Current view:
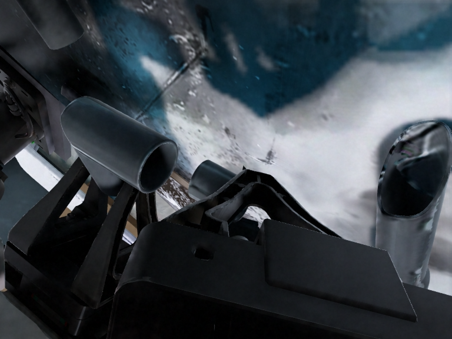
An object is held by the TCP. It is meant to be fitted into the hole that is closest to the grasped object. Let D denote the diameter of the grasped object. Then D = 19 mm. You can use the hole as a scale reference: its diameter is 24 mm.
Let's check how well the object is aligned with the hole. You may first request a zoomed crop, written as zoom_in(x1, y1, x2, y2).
zoom_in(110, 110, 220, 220)
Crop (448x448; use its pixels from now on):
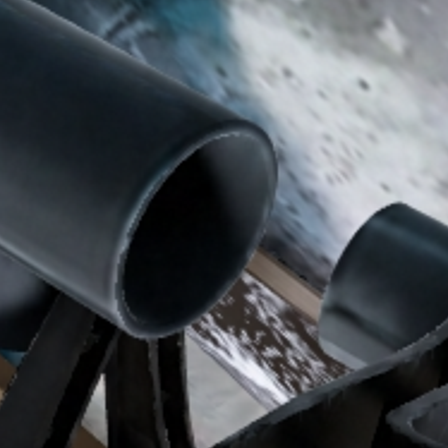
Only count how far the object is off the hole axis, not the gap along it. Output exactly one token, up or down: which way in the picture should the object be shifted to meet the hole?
down
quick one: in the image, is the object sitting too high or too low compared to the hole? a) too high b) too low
a
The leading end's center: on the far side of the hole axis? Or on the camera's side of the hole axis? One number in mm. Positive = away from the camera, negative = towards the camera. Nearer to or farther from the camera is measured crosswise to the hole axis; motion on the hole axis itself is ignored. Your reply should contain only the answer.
5
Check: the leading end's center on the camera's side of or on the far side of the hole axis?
far side
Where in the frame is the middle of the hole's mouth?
(200, 232)
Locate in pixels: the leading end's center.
(363, 276)
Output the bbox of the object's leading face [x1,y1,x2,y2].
[310, 200, 412, 351]
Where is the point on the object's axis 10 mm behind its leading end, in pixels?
(436, 317)
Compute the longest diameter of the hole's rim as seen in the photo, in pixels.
213 px
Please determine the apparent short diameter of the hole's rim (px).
108 px
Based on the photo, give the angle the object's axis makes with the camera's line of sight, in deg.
66°
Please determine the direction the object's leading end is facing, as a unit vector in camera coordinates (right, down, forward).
[-0.83, -0.44, 0.35]
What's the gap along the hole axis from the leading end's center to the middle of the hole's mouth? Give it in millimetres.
18 mm
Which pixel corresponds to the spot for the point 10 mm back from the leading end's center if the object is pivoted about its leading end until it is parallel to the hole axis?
(435, 318)
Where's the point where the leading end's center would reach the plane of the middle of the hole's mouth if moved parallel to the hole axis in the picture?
(240, 206)
